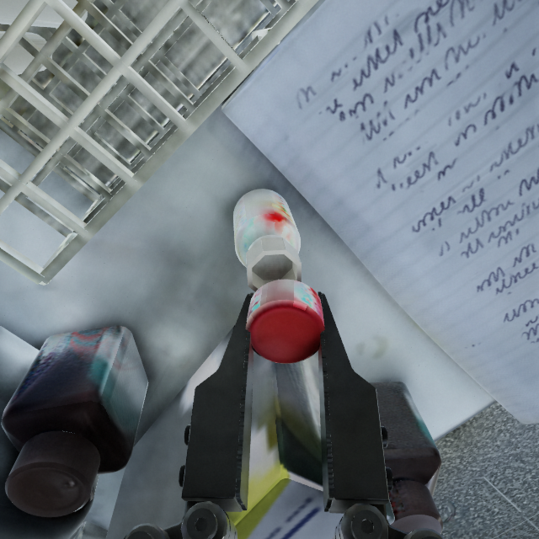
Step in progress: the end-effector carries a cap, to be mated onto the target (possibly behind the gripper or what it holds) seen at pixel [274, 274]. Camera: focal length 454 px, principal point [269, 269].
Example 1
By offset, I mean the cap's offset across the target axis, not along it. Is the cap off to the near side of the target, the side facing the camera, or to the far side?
far
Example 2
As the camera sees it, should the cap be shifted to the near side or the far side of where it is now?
the near side
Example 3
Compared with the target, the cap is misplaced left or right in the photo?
Right
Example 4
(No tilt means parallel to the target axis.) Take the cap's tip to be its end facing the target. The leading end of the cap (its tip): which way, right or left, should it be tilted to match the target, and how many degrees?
Left, 8.5°
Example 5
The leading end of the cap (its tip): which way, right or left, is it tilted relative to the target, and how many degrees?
Right, 8.5°
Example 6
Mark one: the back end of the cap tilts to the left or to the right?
left
